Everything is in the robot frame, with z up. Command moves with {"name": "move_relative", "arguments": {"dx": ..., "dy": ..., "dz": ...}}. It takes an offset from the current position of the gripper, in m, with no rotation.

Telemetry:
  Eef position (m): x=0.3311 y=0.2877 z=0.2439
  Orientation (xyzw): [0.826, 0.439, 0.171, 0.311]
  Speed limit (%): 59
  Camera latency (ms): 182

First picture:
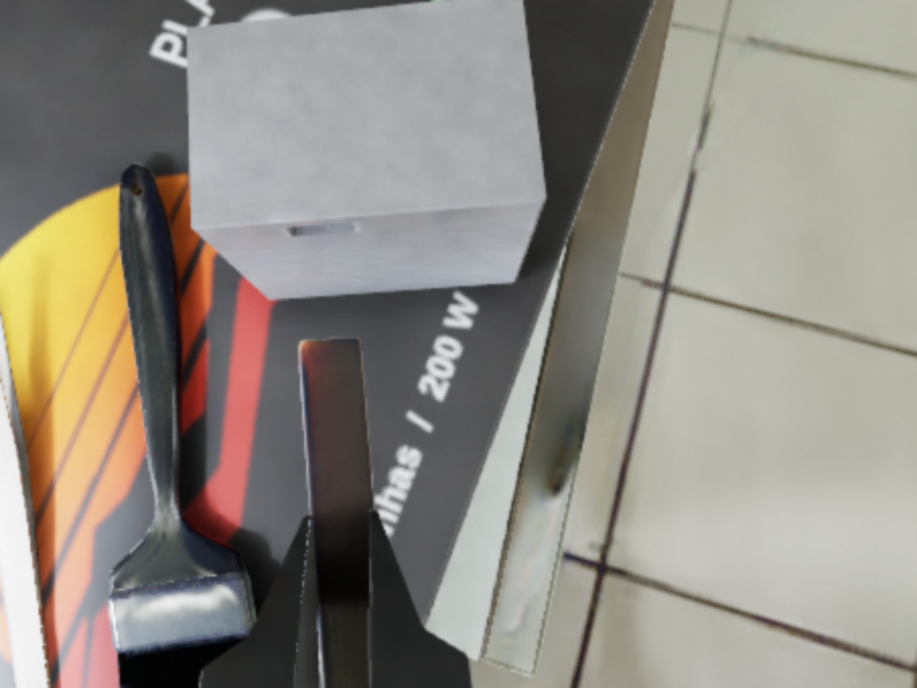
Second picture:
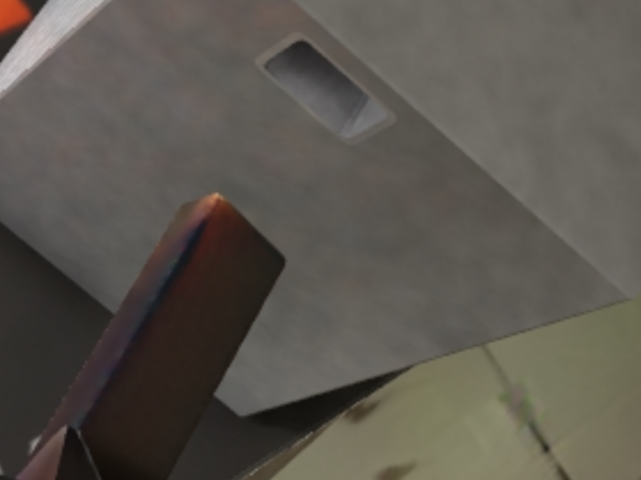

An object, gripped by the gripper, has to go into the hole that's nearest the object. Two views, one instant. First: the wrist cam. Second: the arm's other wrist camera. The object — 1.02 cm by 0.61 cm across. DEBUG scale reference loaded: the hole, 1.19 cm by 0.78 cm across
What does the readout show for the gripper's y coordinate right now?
0.2877
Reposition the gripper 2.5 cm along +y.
{"name": "move_relative", "arguments": {"dx": 0.0000, "dy": 0.0250, "dz": 0.0000}}
